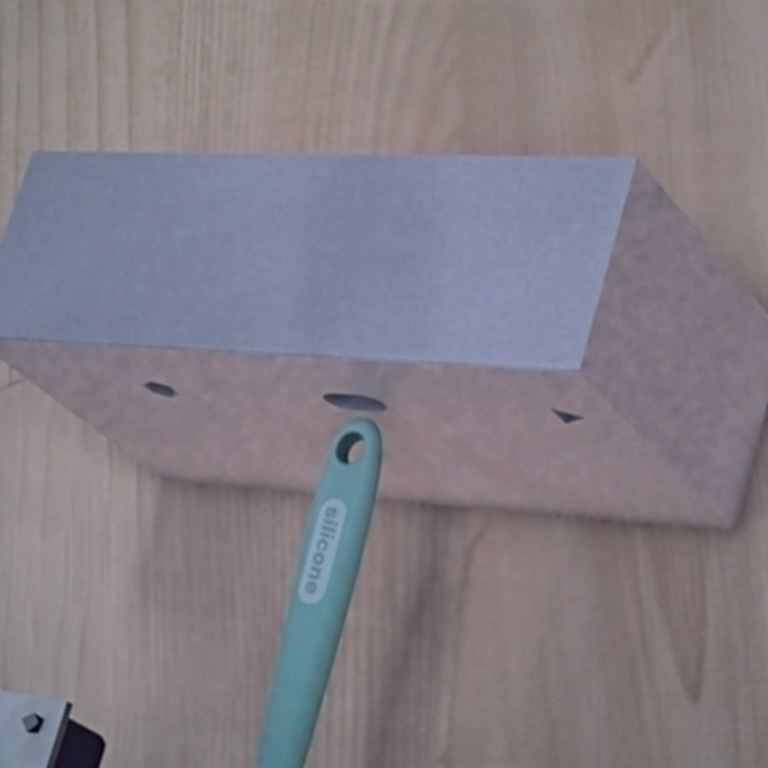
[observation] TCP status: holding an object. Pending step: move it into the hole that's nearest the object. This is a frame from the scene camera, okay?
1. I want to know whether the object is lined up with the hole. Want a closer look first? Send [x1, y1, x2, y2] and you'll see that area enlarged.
[170, 330, 490, 650]
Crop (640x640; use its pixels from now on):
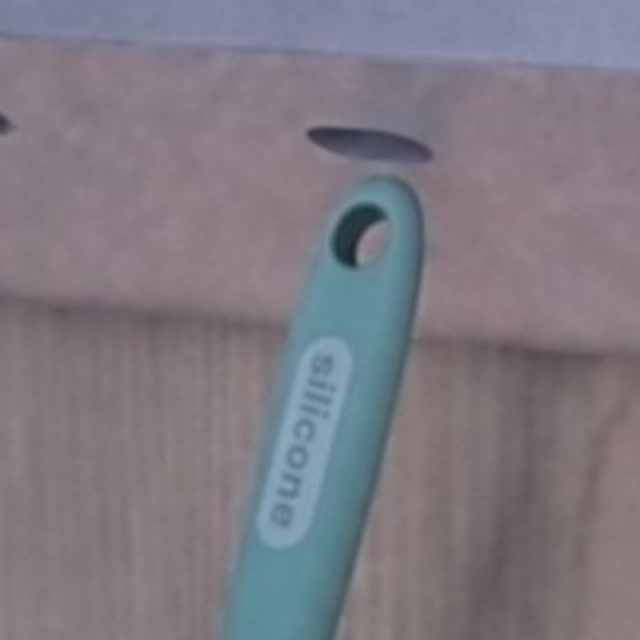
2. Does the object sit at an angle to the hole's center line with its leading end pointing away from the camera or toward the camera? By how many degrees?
5° toward
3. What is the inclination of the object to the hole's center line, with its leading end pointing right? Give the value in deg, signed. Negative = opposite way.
-3
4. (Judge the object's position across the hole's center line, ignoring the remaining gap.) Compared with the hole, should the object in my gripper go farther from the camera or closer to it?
It should go closer to the camera.
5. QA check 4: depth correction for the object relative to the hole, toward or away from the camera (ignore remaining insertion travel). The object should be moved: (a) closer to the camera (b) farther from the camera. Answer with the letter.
a
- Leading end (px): (389, 176)
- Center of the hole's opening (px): (369, 145)
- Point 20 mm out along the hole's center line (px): (321, 308)
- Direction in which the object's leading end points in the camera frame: [0.23, -0.94, 0.25]
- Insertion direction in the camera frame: [0.27, -0.91, 0.33]
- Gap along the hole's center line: 2.6 mm
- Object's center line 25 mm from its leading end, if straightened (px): (328, 381)
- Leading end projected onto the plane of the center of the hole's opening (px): (395, 155)
